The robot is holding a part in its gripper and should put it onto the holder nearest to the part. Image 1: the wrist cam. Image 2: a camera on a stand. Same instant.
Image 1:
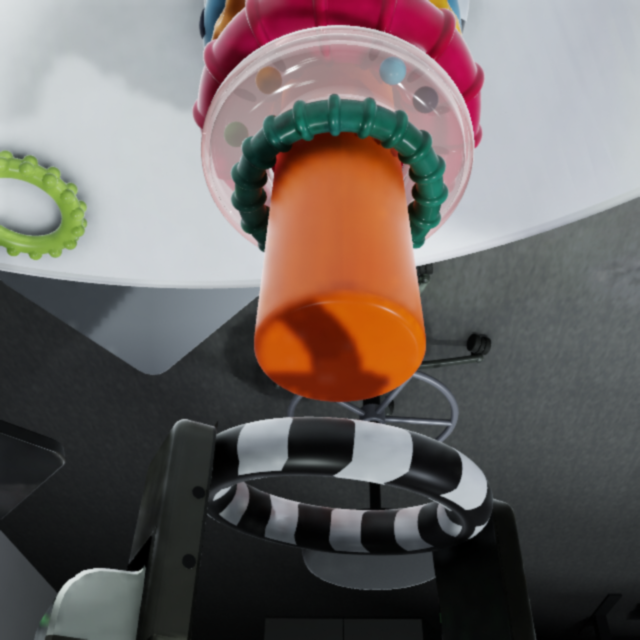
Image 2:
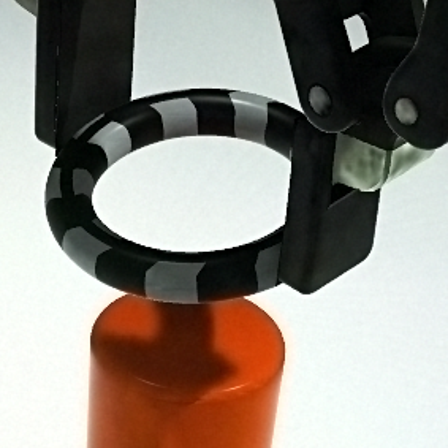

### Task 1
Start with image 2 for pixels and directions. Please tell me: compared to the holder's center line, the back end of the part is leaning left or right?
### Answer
left
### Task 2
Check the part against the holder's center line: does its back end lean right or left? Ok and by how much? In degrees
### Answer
7 deg left
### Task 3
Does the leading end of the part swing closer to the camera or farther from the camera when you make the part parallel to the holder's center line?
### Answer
closer
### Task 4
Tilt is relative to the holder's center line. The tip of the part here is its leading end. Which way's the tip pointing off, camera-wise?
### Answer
Away from the camera.
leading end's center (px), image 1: x=339, y=470
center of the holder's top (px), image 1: x=339, y=358
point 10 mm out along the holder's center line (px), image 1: x=340, y=394
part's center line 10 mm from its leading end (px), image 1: x=335, y=518
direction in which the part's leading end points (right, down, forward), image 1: [0.09, -0.85, 0.52]
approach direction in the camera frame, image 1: [0.01, -0.75, 0.66]
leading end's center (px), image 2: x=199, y=210
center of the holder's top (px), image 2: x=189, y=332
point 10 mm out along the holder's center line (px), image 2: x=193, y=292
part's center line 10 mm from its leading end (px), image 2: x=197, y=171
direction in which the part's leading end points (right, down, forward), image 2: [-0.01, 0.73, 0.69]
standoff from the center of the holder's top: 29 mm
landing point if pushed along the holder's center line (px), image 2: x=188, y=329
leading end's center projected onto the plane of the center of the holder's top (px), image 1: x=338, y=357
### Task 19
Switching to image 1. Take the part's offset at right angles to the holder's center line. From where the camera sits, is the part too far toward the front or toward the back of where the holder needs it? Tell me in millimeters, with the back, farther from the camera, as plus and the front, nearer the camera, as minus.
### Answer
-1 mm
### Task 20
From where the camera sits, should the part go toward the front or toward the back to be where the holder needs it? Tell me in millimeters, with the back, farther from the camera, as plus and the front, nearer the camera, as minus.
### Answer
+1 mm
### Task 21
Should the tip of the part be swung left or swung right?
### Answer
It should be swung left.
